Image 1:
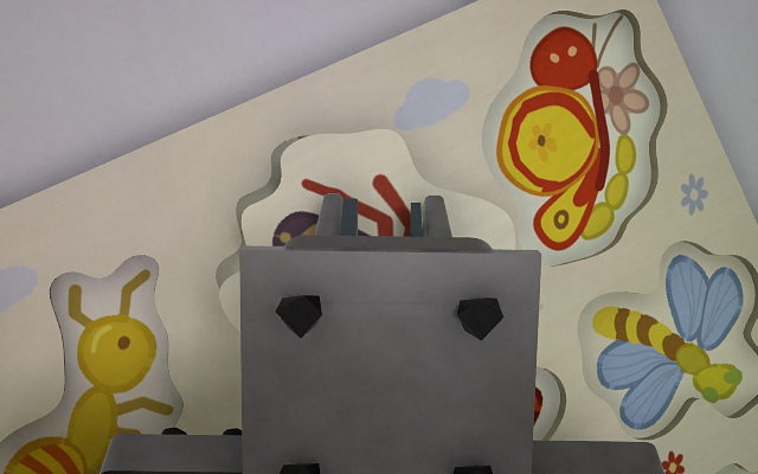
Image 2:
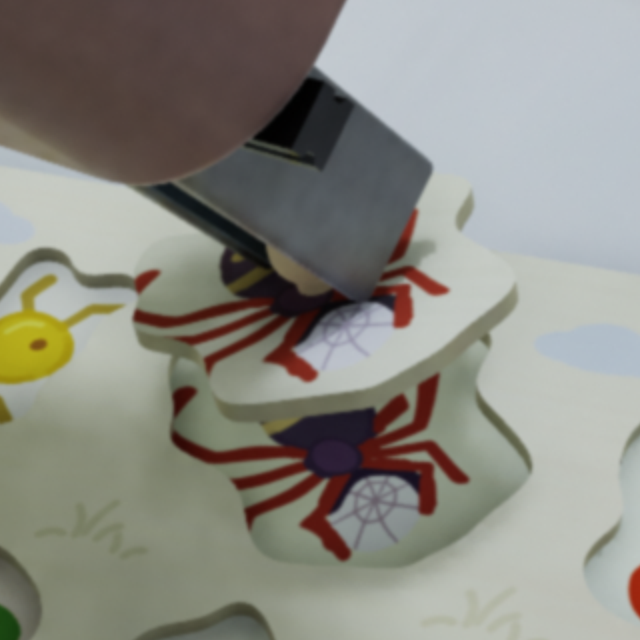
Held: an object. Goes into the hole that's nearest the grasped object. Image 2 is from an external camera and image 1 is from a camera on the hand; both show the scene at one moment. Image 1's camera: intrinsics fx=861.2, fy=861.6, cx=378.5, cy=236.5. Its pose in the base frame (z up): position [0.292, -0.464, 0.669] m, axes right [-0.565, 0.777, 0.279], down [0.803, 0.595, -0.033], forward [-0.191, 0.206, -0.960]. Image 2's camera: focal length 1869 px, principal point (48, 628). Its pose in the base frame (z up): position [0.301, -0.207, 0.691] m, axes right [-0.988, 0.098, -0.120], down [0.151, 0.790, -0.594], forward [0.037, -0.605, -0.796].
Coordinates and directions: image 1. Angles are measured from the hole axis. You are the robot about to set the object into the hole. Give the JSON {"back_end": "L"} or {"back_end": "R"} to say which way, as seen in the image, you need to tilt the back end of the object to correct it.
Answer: {"back_end": "R"}
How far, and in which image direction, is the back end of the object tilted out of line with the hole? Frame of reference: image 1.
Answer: 16° to the left
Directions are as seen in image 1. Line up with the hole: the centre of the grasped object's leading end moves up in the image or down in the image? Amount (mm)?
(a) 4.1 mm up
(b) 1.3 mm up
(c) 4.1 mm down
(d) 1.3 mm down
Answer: a
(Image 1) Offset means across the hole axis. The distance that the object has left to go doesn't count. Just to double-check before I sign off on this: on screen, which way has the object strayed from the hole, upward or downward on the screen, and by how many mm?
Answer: Downward, 4.1 mm
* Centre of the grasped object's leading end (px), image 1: (370, 273)
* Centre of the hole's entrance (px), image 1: (349, 256)
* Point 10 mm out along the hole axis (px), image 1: (359, 256)
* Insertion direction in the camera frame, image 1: [-0.28, 0.03, 0.96]
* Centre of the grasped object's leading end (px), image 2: (313, 295)
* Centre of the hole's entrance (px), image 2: (342, 418)
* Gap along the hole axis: 29.6 mm
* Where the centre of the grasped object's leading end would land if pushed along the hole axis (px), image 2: (314, 423)
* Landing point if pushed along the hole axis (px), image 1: (339, 272)
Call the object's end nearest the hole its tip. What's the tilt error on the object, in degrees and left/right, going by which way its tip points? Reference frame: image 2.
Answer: 11° right
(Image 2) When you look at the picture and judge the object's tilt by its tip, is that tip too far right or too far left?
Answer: The tip is too far right.
